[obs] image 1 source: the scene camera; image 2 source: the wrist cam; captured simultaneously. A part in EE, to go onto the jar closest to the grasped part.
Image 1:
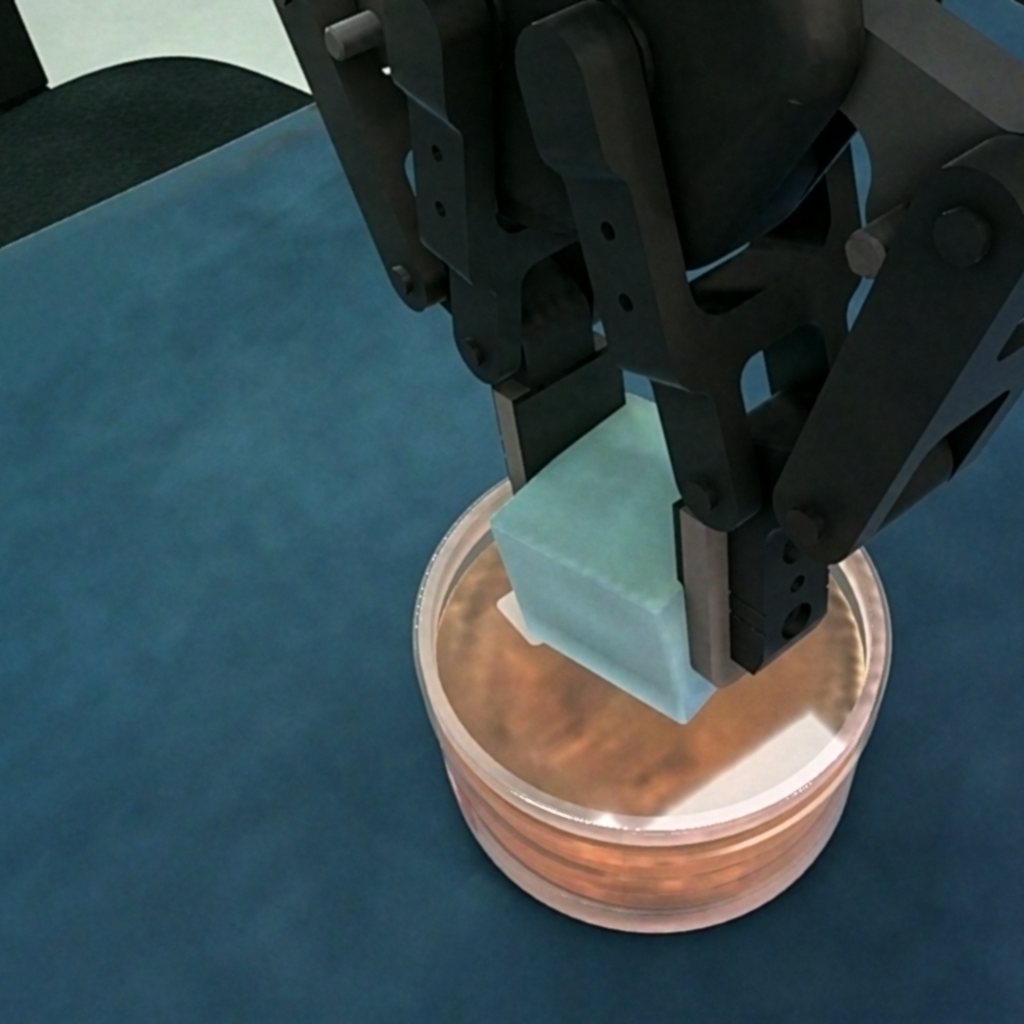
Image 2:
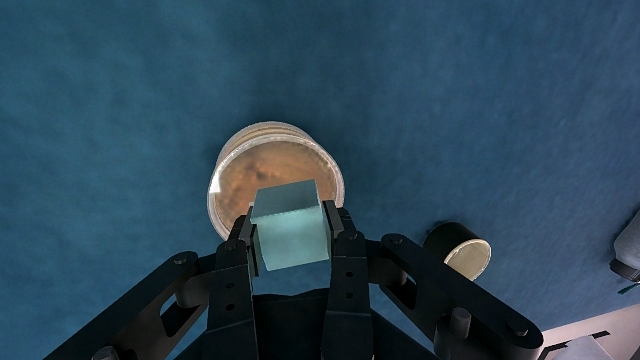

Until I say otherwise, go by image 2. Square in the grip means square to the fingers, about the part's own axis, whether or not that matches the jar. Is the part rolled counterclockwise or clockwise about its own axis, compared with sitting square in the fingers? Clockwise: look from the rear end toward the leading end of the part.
counterclockwise

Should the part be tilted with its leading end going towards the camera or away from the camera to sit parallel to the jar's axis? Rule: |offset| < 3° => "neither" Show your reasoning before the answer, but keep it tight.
Leading end at (292, 208)
30 mm back along its center line: (292, 239)
If it were straight, that would be at (301, 235)
The difference has a component of 1.0 px away from the camera
At about 1.54 px/mm, that's 1.0 / 1.54 = 0.6 mm
Its rear end leans asin(0.6 / 30) = 1° that way, so its leading end points towards the camera
Answer: neither

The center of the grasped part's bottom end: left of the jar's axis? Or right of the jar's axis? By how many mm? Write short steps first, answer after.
Leading end at (292, 208), jar at (280, 202)
Gap along the axis ≈ 7.9 mm
Pushed straight on, it lands at (289, 202)
Its miss has a component of 8.9 px right
Scale that way ≈ 1.56 px/mm
Offset = 8.9 / 1.56 = 5.7 mm
Answer: right, 5.7 mm

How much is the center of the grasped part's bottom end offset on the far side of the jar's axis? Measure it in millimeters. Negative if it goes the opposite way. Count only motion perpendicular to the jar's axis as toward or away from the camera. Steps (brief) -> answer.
Image 2: leading end at (292, 208), jar at (280, 202)
Image 1: leading end at (666, 609), jar at (646, 610)
Let g be the gap along the axis, d the offset away from image 2's camera, and s the offset to the right in image 2
s ≈ 5.7 mm
In image 2 it looks 5.4 mm out along the axis: 0.48 g + 0.88 d - 0.03 s = 5.4
In image 1 it looks 0.3 mm out along the axis: 0.56 g - 0.67 d - 0.49 s = 0.3
Solving: g = 7.9 mm, d = 2.0 mm
Answer: 2.0

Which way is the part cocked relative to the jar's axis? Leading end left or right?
right

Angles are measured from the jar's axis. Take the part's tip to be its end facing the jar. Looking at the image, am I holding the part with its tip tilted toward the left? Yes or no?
No
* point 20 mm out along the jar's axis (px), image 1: (647, 546)
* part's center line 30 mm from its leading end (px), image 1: (640, 493)
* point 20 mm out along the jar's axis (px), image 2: (285, 218)
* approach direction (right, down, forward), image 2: [-0.26, -0.39, 0.88]
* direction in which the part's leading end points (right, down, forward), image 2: [-0.10, -0.45, 0.89]
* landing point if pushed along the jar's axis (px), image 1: (665, 633)

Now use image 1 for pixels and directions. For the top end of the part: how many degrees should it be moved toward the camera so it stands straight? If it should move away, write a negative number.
+5°

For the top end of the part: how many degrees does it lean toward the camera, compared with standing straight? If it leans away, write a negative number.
-5°
